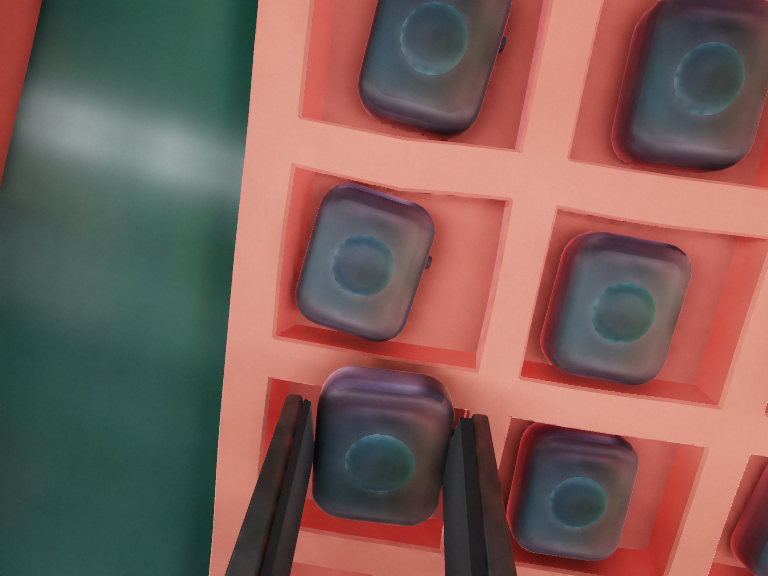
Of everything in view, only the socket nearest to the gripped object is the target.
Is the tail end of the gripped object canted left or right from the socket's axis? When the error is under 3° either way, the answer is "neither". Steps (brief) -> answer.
Leading end at (381, 436)
10 mm back along its center line: (380, 458)
If it were straight, that would be at (379, 454)
The difference has a component of 0.6 px right
At about 3.47 px/mm, that's 0.6 / 3.47 = 0.2 mm
Its tail end leans asin(0.2 / 10) = 1° that way, so its leading end points left
Final answer: neither
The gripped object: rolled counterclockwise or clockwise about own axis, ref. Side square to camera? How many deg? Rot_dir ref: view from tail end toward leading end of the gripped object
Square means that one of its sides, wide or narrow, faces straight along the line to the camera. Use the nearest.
clockwise, 3°
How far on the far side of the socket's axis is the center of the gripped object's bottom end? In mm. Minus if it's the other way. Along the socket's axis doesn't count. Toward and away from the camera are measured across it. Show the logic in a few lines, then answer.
Leading end at (381, 436), socket at (358, 467)
Gap along the axis ≈ 10.9 mm
Pushed straight in, it lands at (382, 419)
Its miss has a component of 51.4 px closer to the camera
Scale that way ≈ 2.68 px/mm
Offset = 51.4 / 2.68 = 19.2 mm
Final answer: -19.2
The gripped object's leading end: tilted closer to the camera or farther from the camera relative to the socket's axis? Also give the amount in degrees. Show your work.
If it were straight, the gripped object would be seen about 30° from end-on
It's seen about 37° from end-on
Its tail end leans 37 - 30 = 7° farther from the camera, so its leading end points closer to the camera
Final answer: closer, 7°
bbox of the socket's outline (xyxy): [254, 377, 470, 552]
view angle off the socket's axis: 34°
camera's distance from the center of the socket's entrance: 15.3 cm
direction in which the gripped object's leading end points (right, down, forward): [0.04, -0.29, 0.95]
